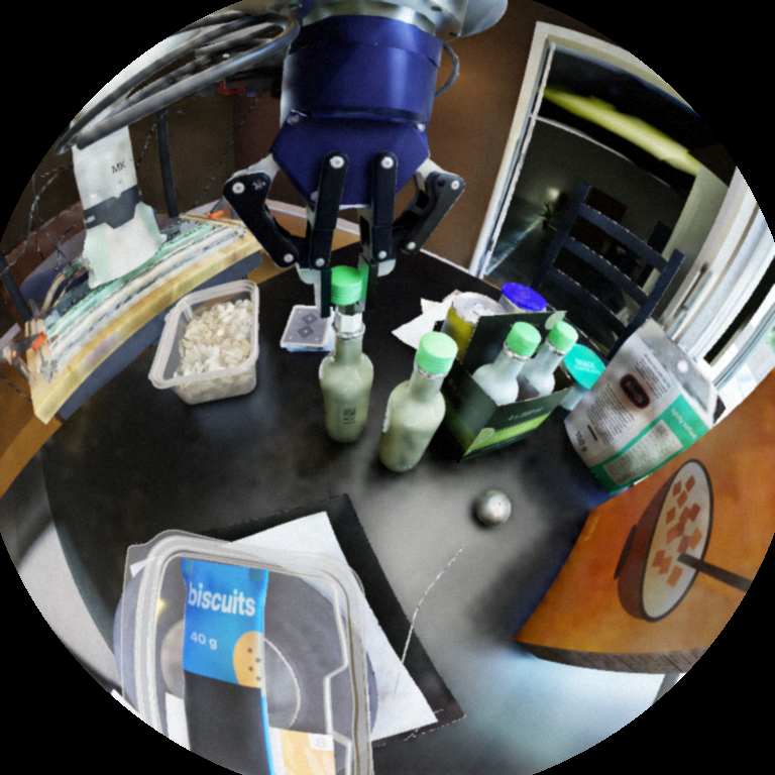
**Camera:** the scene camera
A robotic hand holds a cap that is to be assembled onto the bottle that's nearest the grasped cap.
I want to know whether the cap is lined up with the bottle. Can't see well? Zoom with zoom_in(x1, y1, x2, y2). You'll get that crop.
zoom_in(270, 230, 380, 340)
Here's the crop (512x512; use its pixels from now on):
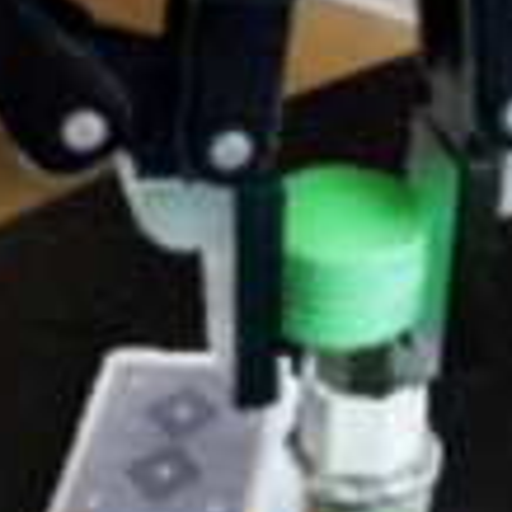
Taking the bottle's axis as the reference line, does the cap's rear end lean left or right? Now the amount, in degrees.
1 degree right
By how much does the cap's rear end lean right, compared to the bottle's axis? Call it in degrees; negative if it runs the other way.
1
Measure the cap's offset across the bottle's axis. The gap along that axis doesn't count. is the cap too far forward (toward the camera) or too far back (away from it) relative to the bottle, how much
too far back, 3 mm
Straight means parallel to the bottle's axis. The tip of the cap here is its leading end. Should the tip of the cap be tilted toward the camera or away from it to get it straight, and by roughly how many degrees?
Toward the camera, 5°
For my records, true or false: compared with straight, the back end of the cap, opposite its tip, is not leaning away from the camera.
True
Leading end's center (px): (335, 301)
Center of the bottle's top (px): (366, 365)
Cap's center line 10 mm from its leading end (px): (338, 248)
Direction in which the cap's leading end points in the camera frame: [-0.16, 0.54, 0.82]
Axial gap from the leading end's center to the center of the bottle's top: 9 mm
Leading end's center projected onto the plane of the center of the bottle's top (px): (333, 352)
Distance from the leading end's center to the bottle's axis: 6 mm
